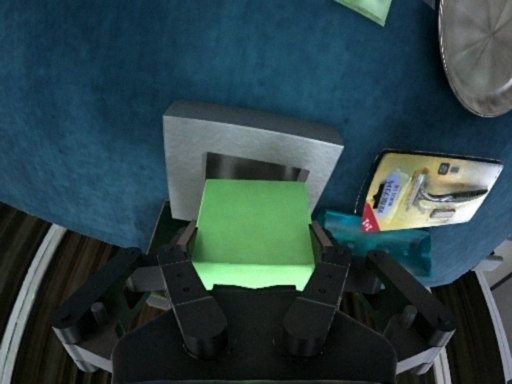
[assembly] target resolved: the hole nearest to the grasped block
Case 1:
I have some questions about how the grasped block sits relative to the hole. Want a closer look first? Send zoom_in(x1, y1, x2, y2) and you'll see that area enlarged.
zoom_in(150, 120, 360, 330)
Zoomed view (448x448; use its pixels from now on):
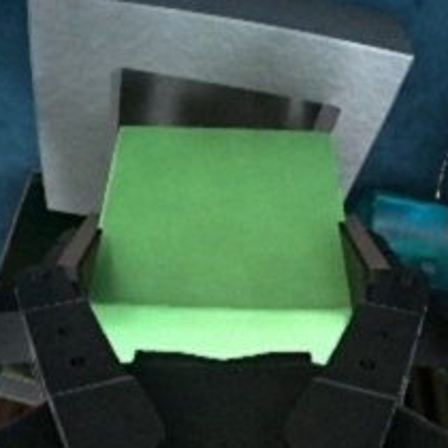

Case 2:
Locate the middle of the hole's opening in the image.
(212, 158)

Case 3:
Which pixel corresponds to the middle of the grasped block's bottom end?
(223, 185)

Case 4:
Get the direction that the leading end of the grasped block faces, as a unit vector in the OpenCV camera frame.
[0.04, -0.72, 0.70]

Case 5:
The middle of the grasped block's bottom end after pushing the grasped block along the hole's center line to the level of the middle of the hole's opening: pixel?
(223, 179)

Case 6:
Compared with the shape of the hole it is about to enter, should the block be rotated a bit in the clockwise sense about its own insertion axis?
Yes

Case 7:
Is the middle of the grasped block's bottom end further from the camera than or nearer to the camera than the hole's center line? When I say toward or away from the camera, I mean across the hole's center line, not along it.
Further

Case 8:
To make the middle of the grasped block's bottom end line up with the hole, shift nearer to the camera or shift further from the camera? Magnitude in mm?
10 mm nearer

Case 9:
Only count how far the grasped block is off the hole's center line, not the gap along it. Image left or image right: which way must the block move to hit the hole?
Image left

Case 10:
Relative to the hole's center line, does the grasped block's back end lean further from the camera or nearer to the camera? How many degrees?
1.7 deg further

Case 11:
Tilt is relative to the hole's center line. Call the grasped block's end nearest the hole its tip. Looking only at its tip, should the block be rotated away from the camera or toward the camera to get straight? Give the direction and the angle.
Away from the camera, 1.7°
